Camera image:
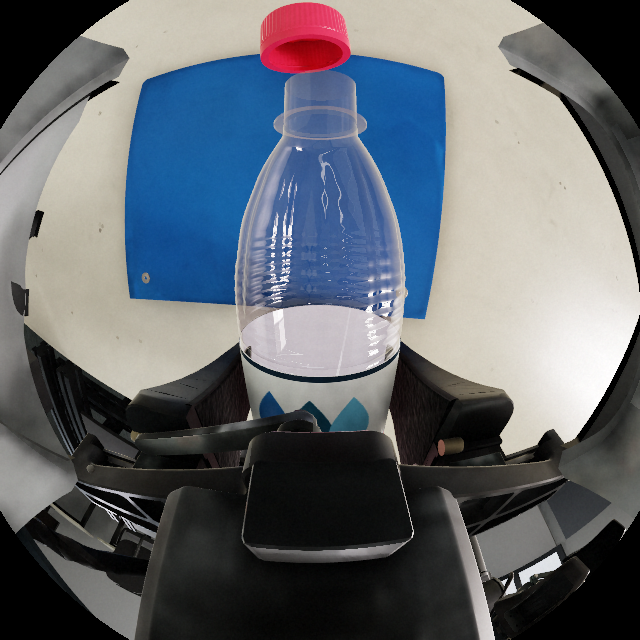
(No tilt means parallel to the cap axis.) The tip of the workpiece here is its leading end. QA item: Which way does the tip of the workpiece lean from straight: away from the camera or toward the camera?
The tip leans 6.5° away from the camera.
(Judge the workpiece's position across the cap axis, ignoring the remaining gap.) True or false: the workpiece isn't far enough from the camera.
False
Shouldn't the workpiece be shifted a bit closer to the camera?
Yes
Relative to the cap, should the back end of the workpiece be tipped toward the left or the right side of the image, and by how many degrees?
Toward the right side, 4.2 degrees
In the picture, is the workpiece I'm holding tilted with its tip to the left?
No
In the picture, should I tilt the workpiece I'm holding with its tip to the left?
Yes
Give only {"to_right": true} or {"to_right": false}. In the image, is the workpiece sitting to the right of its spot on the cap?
{"to_right": true}
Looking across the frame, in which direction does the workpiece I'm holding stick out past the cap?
To the right.
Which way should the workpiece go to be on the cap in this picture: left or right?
left
